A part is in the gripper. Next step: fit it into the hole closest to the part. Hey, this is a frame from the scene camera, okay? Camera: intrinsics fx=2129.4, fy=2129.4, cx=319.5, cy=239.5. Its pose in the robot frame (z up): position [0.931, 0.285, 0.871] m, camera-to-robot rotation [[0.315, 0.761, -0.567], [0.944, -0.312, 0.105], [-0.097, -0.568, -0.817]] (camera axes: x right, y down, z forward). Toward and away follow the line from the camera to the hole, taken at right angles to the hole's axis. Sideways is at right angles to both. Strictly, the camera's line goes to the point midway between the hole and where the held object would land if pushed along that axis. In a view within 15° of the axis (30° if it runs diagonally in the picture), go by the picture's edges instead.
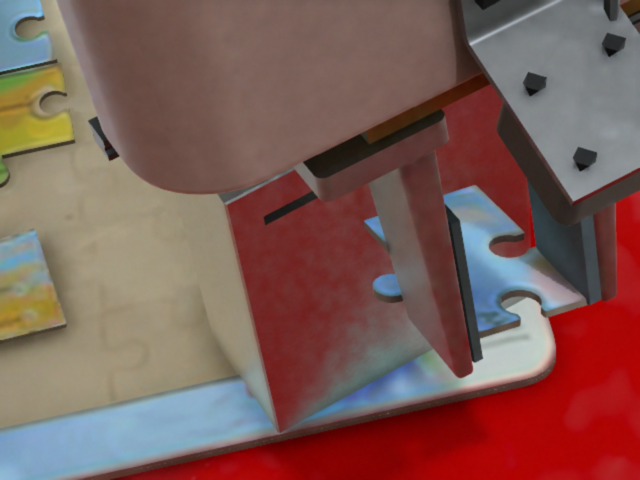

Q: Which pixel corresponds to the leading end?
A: (419, 203)

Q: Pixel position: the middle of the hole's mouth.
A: (324, 189)

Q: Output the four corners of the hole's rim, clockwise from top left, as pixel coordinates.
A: (263, 216), (382, 154), (383, 163), (265, 225)

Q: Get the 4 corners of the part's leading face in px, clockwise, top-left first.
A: (362, 216), (475, 184), (475, 191), (362, 223)

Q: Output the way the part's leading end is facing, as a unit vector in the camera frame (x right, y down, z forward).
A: [-0.43, -0.50, 0.75]

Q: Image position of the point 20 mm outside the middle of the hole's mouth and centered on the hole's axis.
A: (368, 249)

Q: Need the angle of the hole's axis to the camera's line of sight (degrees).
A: 57°

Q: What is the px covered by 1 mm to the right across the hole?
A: 4.4

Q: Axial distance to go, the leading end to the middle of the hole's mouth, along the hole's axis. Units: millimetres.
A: 13.2 mm

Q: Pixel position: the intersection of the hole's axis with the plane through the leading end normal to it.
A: (353, 229)

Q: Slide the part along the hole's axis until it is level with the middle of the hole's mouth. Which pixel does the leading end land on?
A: (389, 165)

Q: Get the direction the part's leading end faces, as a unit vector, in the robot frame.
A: [-0.94, -0.17, -0.29]

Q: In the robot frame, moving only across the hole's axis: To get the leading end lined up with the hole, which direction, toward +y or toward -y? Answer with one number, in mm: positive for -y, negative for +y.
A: +16.9

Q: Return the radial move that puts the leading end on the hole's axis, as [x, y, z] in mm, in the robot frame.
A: [3.4, -16.9, 3.7]

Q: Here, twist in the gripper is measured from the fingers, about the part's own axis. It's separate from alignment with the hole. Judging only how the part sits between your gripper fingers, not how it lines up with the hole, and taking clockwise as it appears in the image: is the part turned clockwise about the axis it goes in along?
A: Yes

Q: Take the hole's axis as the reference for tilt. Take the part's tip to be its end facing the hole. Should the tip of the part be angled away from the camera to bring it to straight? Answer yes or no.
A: no

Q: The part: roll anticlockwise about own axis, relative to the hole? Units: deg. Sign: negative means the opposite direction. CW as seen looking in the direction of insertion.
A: -14

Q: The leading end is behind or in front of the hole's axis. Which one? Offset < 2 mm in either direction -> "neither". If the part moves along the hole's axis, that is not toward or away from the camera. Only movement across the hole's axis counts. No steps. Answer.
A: Behind

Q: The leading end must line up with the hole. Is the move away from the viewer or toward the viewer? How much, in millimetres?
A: Toward, 8.5 mm

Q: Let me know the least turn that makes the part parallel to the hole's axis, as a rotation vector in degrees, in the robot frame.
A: [-3, 16, 1]

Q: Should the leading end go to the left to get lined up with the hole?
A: Yes

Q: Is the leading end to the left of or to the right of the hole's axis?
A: Right

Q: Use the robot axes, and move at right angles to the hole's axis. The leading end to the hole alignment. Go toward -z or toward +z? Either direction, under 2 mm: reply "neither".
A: +z

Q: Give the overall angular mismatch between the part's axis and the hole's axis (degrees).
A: 17°
